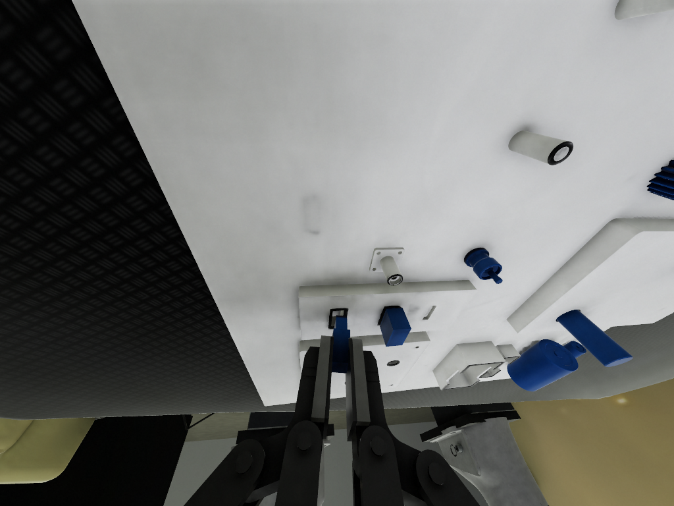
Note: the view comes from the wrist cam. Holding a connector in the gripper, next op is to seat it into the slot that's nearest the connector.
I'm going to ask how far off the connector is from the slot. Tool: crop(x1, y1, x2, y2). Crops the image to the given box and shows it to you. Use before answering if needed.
crop(280, 280, 390, 390)
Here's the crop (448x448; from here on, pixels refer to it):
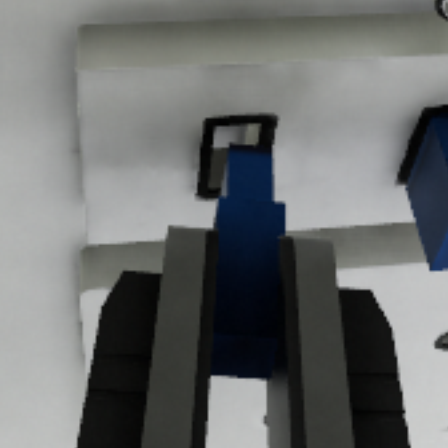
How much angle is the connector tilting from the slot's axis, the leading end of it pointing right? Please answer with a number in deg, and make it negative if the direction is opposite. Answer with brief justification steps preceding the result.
Leading end at (243, 185)
20 mm back along its center line: (241, 313)
If it were straight, that would be at (262, 321)
The difference has a component of 19.3 px left
At about 7.56 px/mm, that's 19.3 / 7.56 = 2.6 mm
Its rear end leans asin(2.6 / 20) = 7° that way, so its leading end points right
So: 7
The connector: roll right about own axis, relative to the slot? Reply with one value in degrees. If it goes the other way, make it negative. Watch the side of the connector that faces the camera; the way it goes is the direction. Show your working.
Across its leading end, its midline runs from (222, 183) to (264, 187)
Matched to the slot, that would run from (222, 183) to (264, 186)
So it's rolled about 2° right
So: 2
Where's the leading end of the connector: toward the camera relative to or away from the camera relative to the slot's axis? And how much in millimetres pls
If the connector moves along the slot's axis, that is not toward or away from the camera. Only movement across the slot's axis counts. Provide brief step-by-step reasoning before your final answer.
Leading end at (243, 185), slot at (233, 160)
Gap along the axis ≈ 9.0 mm
Pushed straight in, it lands at (236, 133)
Its miss has a component of 25.5 px toward the camera
Scale that way ≈ 3.5 px/mm
Offset = 25.5 / 3.5 = 7.3 mm
So: toward, 7.3 mm
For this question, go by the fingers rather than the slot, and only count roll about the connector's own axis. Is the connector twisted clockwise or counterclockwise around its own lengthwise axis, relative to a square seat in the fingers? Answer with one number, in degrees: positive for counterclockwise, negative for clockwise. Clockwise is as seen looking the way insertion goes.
-2
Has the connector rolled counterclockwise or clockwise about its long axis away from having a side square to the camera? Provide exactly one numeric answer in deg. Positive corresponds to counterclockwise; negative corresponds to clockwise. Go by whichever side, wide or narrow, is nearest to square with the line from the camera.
-6
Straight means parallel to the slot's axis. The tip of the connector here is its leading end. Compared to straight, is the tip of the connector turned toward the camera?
No
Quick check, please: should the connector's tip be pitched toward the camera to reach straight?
Yes
